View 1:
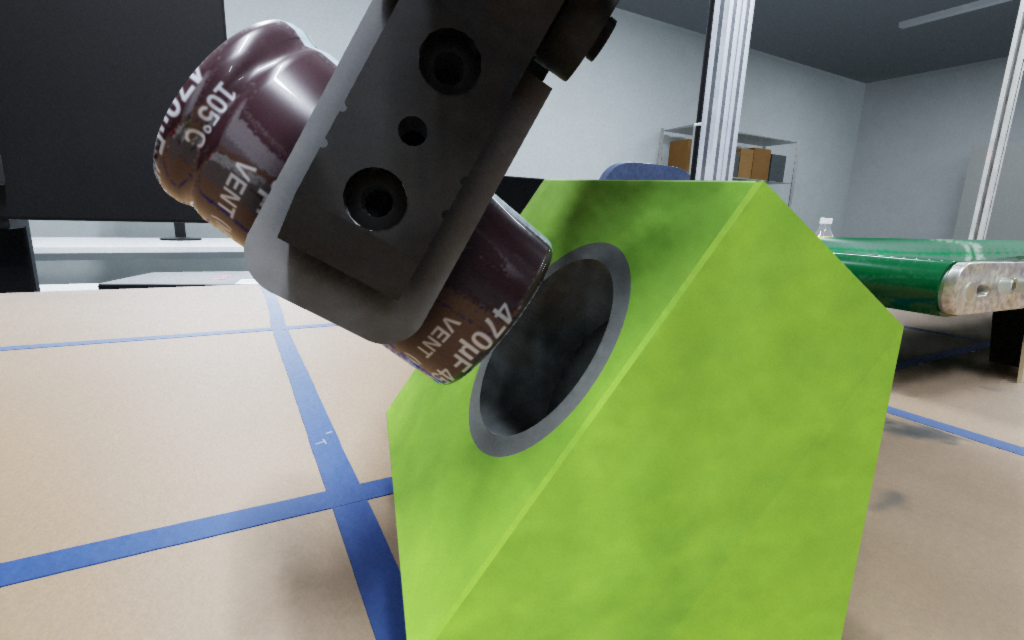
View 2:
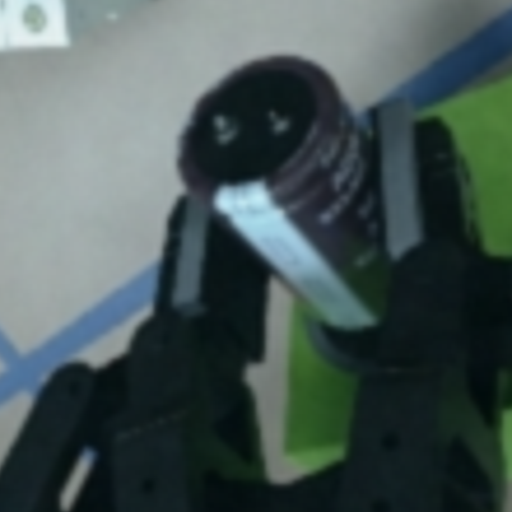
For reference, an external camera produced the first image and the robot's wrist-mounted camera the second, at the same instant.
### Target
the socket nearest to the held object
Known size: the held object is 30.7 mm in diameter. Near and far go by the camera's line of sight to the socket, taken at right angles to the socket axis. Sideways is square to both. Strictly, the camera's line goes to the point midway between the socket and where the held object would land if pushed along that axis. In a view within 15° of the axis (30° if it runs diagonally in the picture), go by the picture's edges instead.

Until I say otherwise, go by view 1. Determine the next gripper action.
Swing the held object's rear end 4.8° toward the bottom of the picture and 8.1° to the near side, pivoting on its leading end. Then guide it straight in.
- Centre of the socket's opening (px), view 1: (539, 342)
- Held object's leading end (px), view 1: (496, 314)
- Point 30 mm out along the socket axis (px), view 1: (394, 249)
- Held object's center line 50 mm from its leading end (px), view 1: (234, 110)
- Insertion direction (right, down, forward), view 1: [0.78, 0.51, 0.38]
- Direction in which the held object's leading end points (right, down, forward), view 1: [0.77, 0.60, 0.24]
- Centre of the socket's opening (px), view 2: (387, 283)
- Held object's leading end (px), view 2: (363, 262)
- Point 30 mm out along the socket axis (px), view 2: (312, 211)
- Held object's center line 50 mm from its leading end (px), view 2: (253, 125)
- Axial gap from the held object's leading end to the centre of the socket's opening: 9.9 mm
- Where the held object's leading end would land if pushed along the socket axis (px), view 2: (386, 284)
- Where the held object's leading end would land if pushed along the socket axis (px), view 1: (540, 342)
